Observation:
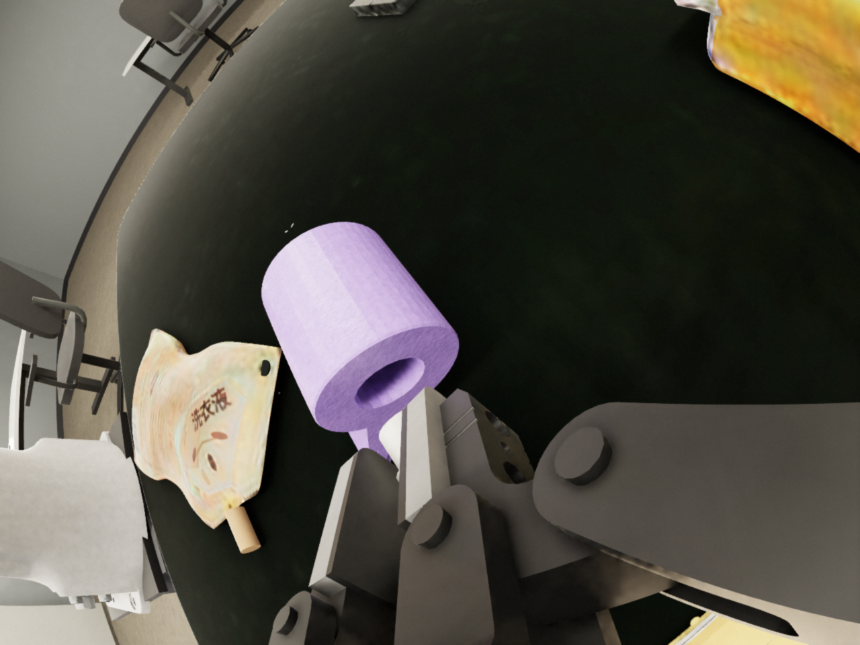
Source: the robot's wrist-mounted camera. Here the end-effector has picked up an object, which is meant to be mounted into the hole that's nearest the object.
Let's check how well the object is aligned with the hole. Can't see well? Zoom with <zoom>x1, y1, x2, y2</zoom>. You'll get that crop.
<zoom>290, 290, 440, 440</zoom>
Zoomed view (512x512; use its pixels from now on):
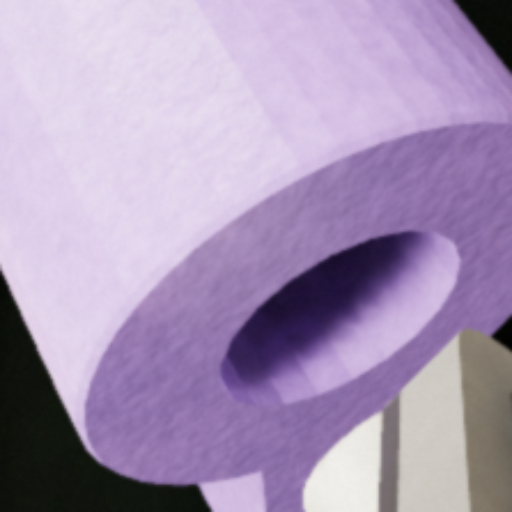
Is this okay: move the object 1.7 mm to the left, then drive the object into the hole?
Not yet. That move goes the wrong way. Move the object 1.7 mm to the right. Then push it straight in.
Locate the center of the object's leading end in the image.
(391, 444)
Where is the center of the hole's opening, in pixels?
(343, 322)
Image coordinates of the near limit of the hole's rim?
(309, 267)
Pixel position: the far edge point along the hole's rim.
(371, 369)
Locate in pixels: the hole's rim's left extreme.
(226, 394)
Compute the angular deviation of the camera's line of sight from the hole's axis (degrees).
65
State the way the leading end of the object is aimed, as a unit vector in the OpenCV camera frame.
[-0.55, -0.68, 0.48]
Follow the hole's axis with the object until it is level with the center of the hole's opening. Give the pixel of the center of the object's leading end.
(323, 335)
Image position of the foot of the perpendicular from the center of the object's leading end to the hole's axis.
(411, 430)
